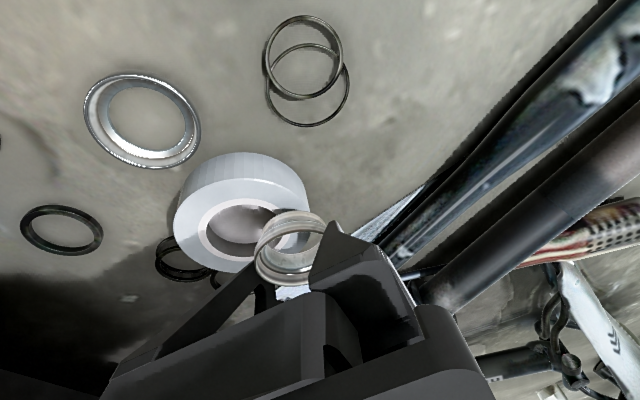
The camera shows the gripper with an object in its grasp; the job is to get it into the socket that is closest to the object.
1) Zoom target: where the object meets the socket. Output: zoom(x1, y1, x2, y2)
zoom(110, 80, 410, 380)
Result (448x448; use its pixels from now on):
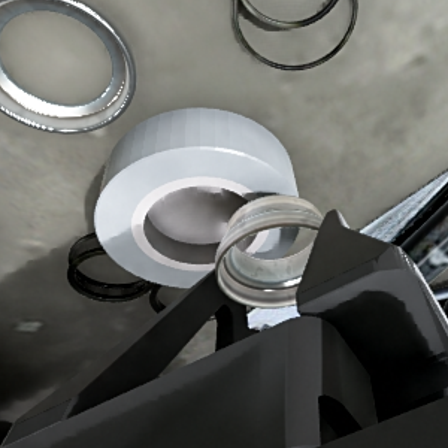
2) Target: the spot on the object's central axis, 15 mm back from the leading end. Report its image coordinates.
[280, 264]
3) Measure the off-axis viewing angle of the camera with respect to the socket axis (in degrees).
46°
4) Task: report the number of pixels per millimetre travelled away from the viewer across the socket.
1.9
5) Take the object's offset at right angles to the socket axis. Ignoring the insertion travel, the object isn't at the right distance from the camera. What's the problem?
It's too close to the camera.
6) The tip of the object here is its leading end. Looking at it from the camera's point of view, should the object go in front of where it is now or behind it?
behind
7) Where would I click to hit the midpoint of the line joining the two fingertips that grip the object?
[284, 253]
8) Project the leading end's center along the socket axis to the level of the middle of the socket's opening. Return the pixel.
[272, 209]
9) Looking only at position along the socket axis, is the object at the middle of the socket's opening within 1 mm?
no
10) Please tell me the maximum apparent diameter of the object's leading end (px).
98 px
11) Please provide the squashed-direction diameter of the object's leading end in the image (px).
67 px
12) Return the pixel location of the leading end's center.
[275, 230]
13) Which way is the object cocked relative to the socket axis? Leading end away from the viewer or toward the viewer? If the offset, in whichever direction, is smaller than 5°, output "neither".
neither
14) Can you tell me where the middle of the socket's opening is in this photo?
[203, 228]
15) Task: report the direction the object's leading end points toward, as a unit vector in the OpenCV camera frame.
[-0.17, -0.64, 0.75]
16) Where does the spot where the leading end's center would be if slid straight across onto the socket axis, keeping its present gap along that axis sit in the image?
[202, 250]
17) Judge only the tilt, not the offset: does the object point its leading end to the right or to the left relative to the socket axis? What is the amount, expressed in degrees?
0°
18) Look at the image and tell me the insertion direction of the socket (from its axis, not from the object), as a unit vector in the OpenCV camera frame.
[-0.17, -0.65, 0.74]
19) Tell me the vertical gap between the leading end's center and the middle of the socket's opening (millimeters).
10.5 mm
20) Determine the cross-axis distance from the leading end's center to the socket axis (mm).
26.1 mm
